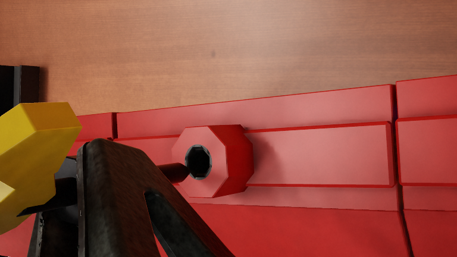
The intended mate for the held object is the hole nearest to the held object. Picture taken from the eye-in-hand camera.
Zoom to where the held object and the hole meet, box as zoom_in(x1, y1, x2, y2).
zoom_in(140, 120, 240, 220)
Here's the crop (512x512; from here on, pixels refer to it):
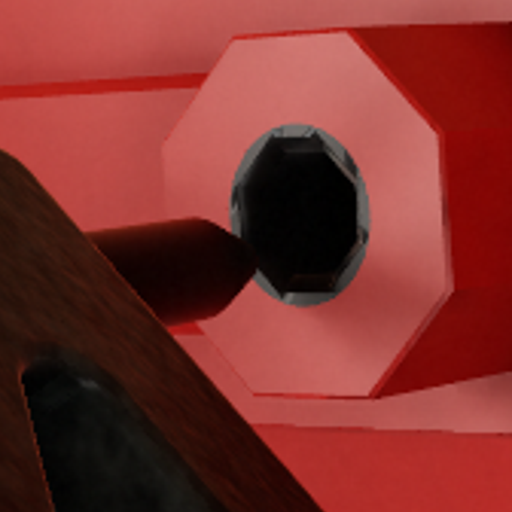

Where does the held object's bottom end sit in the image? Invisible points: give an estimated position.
(241, 261)

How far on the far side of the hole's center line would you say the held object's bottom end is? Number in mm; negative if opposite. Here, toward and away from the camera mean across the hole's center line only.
3

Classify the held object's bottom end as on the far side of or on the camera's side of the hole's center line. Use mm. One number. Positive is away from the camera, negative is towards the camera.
3

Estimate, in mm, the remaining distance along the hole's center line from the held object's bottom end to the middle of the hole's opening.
2 mm

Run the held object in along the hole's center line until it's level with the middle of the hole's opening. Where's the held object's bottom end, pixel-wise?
(262, 258)

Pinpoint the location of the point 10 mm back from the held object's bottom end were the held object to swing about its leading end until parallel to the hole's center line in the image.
(125, 276)

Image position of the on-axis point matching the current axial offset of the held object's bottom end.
(277, 217)

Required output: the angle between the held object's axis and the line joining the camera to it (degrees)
27

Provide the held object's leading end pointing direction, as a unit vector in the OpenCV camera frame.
[0.38, 0.00, 0.92]

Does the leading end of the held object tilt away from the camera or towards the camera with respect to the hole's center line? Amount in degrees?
14° away

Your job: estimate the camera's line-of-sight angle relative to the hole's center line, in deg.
40
